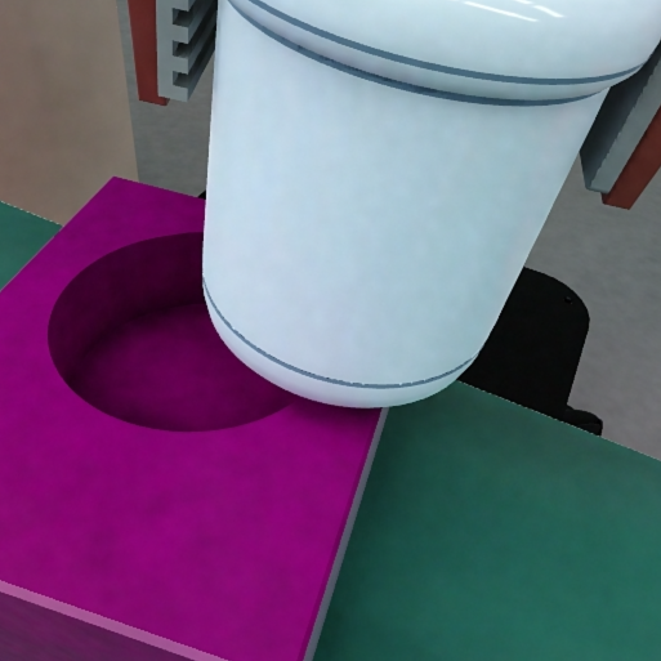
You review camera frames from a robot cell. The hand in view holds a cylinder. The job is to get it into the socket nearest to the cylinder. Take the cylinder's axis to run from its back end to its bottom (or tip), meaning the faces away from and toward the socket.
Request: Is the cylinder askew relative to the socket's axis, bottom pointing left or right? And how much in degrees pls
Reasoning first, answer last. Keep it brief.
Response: Bottom at (341, 310)
50 mm back along its center line: (416, 26)
If it were straight, that would be at (386, 23)
The difference has a component of 30.3 px right
At about 7.68 px/mm, that's 30.3 / 7.68 = 3.9 mm
Its back end leans asin(3.9 / 50) = 4° that way, so its bottom points left
Answer: left, 4°
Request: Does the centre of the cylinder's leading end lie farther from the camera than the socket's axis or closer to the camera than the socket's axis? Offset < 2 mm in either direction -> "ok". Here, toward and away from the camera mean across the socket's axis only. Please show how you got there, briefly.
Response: Bottom at (341, 310), socket at (198, 317)
Gap along the axis ≈ 4.1 mm
Pushed straight in, it lands at (339, 327)
Its miss has a component of 1.3 px closer to the camera
Scale that way ≈ 3.72 px/mm
Offset = 1.3 / 3.72 = 0.3 mm
Answer: ok
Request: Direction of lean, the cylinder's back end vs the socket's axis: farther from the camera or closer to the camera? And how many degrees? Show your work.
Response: If it were straight, the cylinder would be seen about 48° from end-on
It's seen about 49° from end-on
Its back end leans 49 - 48 = 1° farther from the camera, so its bottom points closer to the camera
Answer: farther, 1°
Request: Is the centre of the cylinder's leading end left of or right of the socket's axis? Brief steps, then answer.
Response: Bottom at (341, 310), socket at (198, 317)
Gap along the axis ≈ 4.1 mm
Pushed straight in, it lands at (339, 327)
Its miss has a component of 141.6 px right
Scale that way ≈ 5.43 px/mm
Offset = 141.6 / 5.43 = 26.1 mm
Answer: right
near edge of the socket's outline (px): (180, 431)
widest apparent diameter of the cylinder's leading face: 266 px
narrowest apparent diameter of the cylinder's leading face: 174 px
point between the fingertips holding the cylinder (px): (393, 113)
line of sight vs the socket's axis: 47°
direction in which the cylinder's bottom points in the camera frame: [-0.17, 0.68, 0.72]
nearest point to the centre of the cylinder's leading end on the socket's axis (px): (197, 301)
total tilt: 5°
